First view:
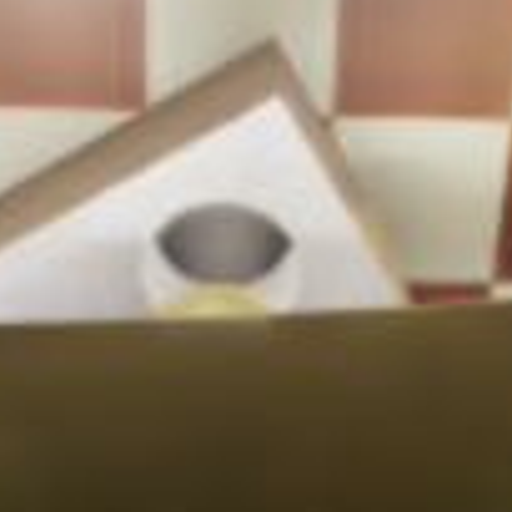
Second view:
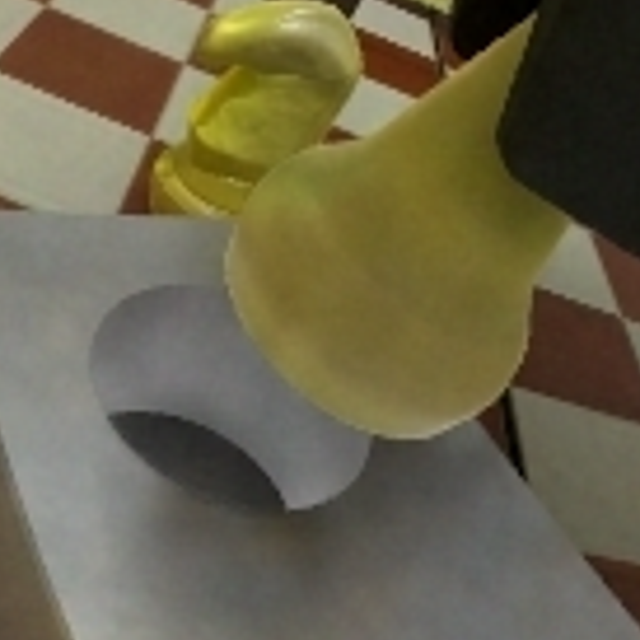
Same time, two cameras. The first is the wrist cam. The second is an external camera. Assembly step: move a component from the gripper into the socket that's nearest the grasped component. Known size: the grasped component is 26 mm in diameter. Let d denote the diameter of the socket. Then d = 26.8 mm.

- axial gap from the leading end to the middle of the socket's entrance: 11.5 mm
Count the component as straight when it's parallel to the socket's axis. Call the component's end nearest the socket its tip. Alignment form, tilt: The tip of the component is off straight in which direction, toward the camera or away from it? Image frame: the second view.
The tip is off straight by 4° toward the camera.
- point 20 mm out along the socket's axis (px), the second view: [322, 220]
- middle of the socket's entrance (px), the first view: [221, 275]
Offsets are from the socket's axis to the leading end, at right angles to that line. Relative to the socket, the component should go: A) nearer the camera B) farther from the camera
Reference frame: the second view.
A
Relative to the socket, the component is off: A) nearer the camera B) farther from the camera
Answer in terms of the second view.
B
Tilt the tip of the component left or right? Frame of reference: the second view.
Right
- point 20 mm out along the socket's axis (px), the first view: [218, 337]
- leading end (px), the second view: [348, 322]
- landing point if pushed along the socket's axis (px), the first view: [220, 306]
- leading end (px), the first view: [218, 341]
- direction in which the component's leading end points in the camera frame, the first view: [0.04, -0.54, 0.84]
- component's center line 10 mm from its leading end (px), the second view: [421, 242]
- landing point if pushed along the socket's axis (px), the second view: [296, 409]
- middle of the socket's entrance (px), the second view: [235, 387]
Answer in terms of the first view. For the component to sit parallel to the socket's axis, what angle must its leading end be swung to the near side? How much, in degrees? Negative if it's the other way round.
-12
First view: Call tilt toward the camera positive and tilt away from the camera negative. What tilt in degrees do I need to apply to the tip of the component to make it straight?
-12°
